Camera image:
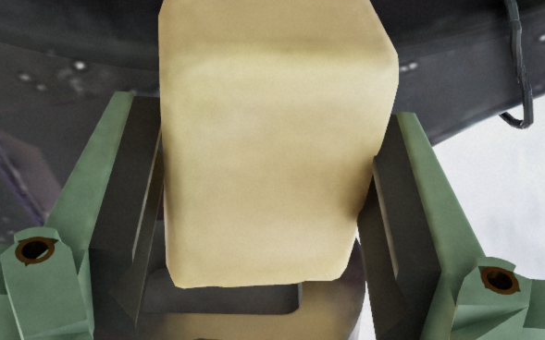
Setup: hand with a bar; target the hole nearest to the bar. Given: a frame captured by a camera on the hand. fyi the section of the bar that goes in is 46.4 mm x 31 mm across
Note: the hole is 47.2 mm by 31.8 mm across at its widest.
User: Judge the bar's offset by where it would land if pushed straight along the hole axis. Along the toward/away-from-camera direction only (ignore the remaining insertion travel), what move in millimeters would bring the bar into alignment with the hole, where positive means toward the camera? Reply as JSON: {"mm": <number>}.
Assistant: {"mm": -1.4}

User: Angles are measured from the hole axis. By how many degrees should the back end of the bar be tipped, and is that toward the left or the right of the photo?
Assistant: 6°, toward the left.

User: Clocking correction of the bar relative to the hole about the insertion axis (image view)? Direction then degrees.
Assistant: CW 9 deg

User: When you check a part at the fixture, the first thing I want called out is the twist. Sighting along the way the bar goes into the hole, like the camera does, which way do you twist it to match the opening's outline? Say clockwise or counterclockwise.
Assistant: clockwise

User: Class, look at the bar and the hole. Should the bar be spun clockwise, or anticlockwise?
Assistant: clockwise

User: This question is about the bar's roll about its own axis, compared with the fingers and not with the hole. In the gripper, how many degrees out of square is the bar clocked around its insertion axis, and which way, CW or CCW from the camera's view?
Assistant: 8° CCW

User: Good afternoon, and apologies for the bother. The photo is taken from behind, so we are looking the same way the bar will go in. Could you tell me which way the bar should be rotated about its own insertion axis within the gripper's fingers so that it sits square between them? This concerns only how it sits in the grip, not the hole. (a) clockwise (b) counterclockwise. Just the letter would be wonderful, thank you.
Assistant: a

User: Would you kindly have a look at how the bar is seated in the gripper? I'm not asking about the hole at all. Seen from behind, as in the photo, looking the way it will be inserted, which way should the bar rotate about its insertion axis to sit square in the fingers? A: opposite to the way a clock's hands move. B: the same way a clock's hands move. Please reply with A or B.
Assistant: B

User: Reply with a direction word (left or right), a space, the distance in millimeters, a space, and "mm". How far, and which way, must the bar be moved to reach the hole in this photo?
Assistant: left 10.0 mm

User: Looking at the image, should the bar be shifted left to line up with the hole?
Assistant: Yes

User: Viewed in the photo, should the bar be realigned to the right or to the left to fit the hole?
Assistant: Left
